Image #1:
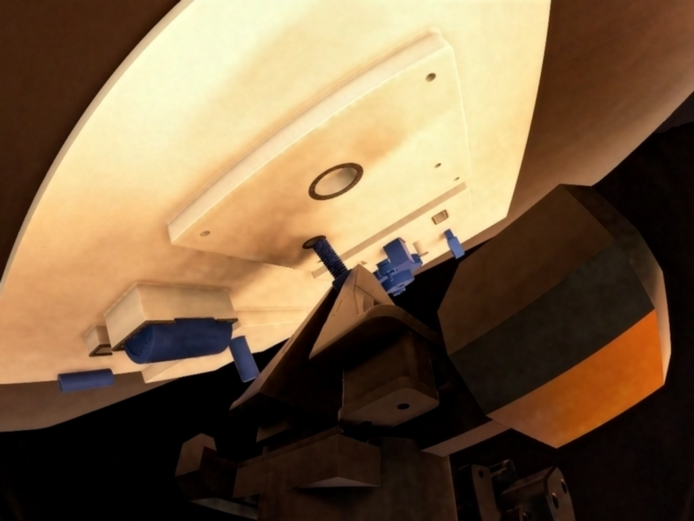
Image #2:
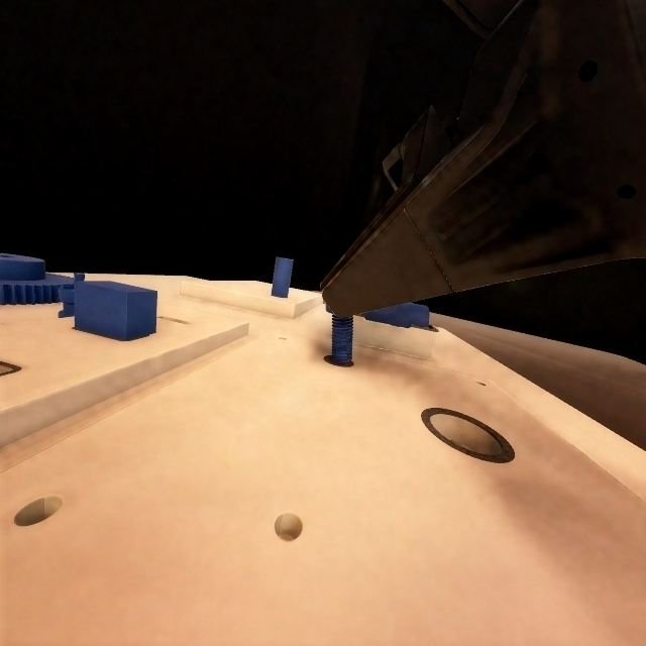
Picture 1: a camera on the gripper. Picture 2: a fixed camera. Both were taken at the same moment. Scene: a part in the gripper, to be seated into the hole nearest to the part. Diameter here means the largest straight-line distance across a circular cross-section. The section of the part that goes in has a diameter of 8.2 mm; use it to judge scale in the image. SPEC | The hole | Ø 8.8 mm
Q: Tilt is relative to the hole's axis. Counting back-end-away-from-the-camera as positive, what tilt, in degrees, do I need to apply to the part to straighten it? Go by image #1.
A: -6.1 degrees
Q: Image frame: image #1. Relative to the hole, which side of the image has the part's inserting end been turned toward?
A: Left
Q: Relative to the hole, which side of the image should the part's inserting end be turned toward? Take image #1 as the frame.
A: Right
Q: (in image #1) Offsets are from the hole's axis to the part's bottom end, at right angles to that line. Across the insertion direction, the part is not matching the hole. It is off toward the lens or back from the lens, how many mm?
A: Toward the lens, 2.0 mm.
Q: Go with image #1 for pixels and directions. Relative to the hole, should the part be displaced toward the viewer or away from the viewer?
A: Away from the viewer
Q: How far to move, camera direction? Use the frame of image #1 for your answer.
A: 2.0 mm away from the camera.
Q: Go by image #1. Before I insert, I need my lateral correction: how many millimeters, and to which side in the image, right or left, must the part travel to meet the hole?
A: 2.0 mm, left
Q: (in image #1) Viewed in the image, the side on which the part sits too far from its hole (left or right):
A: Right
